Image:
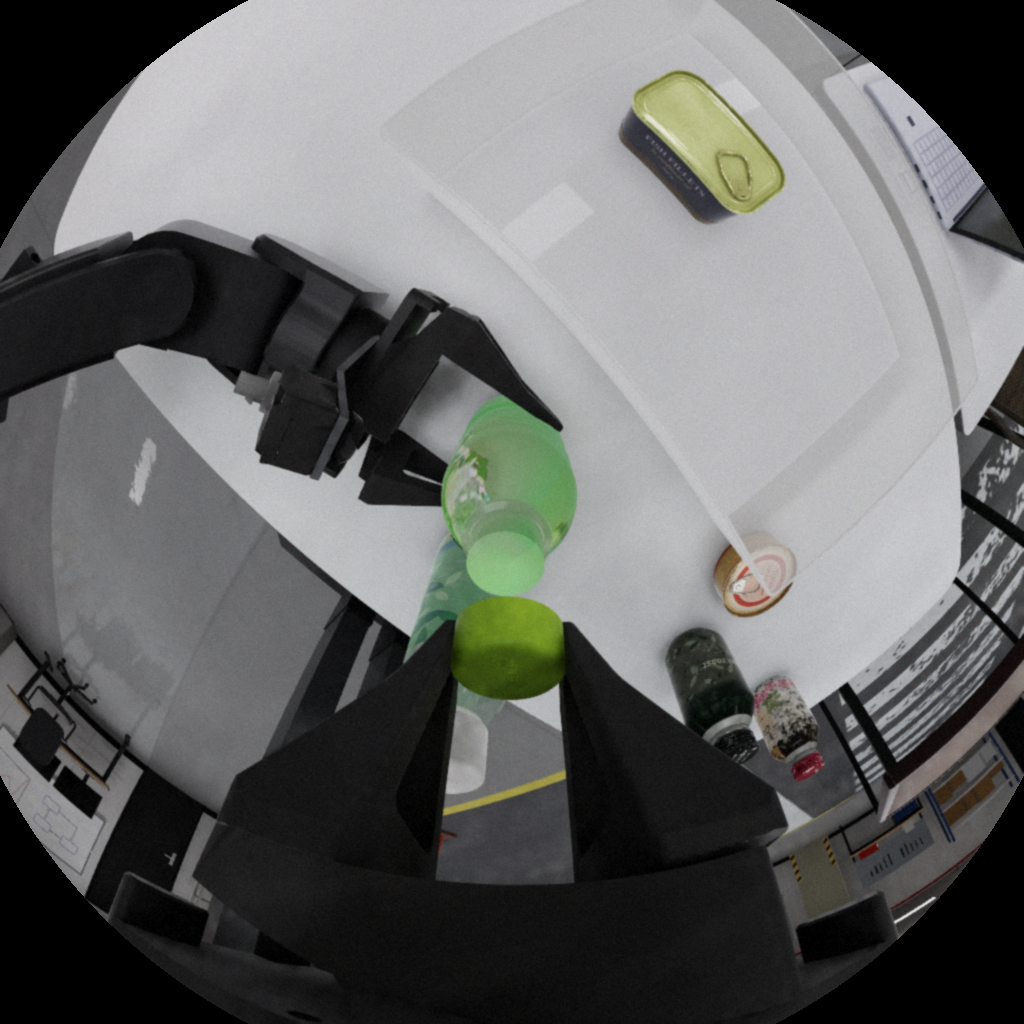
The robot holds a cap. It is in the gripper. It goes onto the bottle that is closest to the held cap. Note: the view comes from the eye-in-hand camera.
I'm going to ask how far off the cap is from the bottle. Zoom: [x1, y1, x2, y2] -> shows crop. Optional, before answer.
[360, 480, 590, 710]
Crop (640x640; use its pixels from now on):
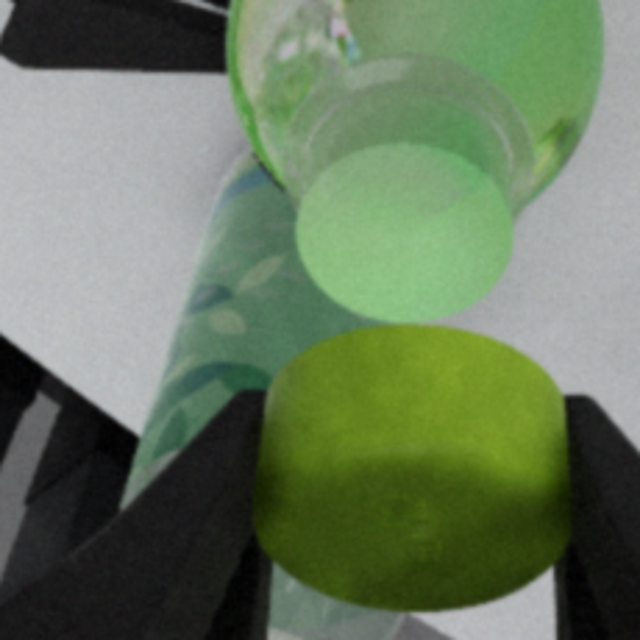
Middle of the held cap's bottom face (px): (415, 427)
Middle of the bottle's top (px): (404, 238)
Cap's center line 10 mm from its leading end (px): (412, 509)
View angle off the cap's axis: 52 degrees
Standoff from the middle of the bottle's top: 27 mm
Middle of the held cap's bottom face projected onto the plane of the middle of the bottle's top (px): (419, 268)
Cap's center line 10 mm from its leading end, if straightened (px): (413, 500)
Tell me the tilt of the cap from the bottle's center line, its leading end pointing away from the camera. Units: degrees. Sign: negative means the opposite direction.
-8
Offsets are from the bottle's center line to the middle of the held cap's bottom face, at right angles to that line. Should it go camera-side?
Yes.
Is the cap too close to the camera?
No.
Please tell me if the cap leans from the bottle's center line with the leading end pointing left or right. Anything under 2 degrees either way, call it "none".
none
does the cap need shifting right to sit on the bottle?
no
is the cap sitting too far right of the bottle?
yes
